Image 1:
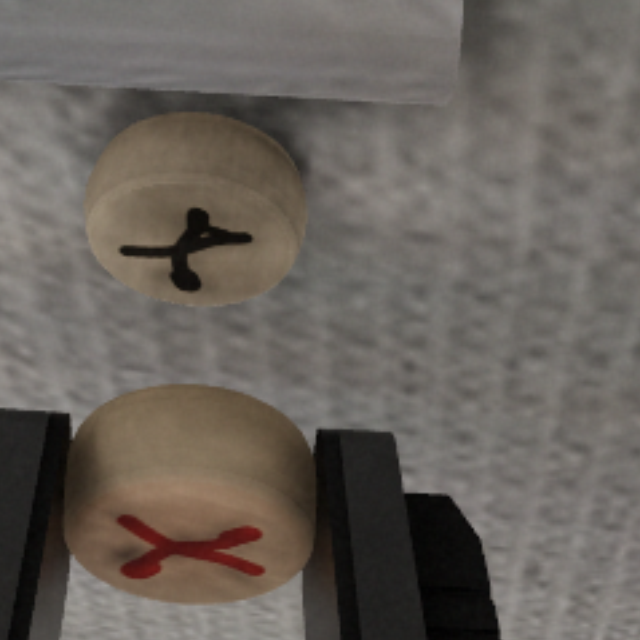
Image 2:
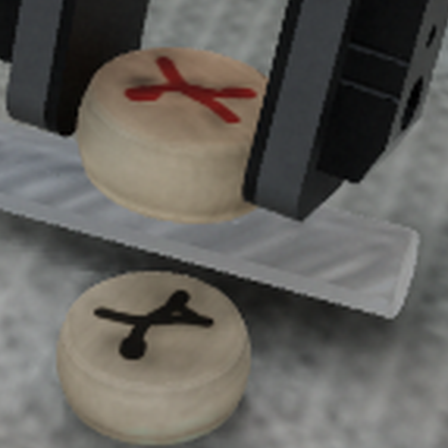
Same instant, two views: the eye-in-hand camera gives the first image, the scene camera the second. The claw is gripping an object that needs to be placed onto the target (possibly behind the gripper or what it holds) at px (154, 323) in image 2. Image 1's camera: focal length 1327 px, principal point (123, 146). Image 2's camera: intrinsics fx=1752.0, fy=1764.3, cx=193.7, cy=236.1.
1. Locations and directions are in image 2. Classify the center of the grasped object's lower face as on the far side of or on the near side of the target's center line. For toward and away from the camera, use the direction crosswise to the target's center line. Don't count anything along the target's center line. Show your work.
Image 2: leading end at (178, 173), target at (154, 323)
Image 1: leading end at (191, 448), target at (189, 250)
Let g be the gap along the axis, d the offset away from image 2's camera, and s the offset to the right in image 2
s ≈ 2.4 mm
In image 2 it looks 17.8 mm out along the axis: 0.77 g + 0.64 d = 17.8
In image 1 it looks 19.4 mm out along the axis: 0.8 g - 0.53 d - 0.28 s = 19.4
Solving: g = 24.2 mm, d = -1.3 mm
Final answer: near side

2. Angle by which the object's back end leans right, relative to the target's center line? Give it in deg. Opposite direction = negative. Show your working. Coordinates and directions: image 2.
Leading end at (178, 173)
10 mm back along its center line: (189, 100)
If it were straight, that would be at (181, 102)
The difference has a component of 8.0 px right
At about 8.6 px/mm, that's 8.0 / 8.6 = 0.9 mm
Its back end leans asin(0.9 / 10) = 5° that way, so its leading end points left
Final answer: +5
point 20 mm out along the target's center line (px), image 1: (168, 406)
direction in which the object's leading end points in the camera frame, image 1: [0.07, -0.69, 0.72]
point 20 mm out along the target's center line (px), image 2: (157, 195)
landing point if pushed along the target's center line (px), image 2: (173, 330)
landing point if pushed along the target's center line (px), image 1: (214, 254)

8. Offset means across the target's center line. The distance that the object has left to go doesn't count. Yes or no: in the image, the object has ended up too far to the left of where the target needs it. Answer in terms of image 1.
No
